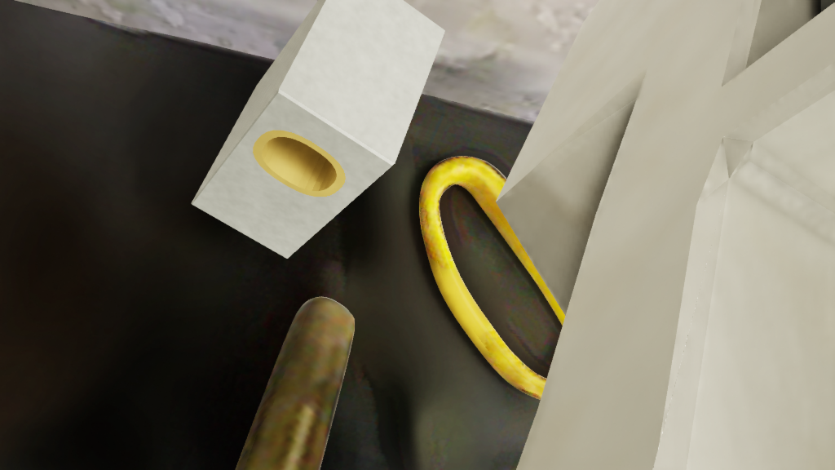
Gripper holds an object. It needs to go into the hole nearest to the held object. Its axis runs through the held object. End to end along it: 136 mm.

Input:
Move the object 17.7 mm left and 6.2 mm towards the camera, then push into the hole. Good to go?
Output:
No. Swing the object's tail end 14.4° away from the camera, pivoting on its leading end. Then make that move, and push it straight in.
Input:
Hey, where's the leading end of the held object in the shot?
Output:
(328, 311)
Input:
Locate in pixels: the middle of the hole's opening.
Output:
(299, 164)
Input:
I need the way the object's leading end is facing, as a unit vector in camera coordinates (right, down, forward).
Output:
[0.15, -0.64, 0.75]
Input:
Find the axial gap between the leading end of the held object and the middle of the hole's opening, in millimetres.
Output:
26.7 mm
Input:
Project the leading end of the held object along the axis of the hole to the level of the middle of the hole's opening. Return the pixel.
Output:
(367, 212)
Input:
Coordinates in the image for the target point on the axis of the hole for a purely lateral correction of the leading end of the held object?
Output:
(252, 264)
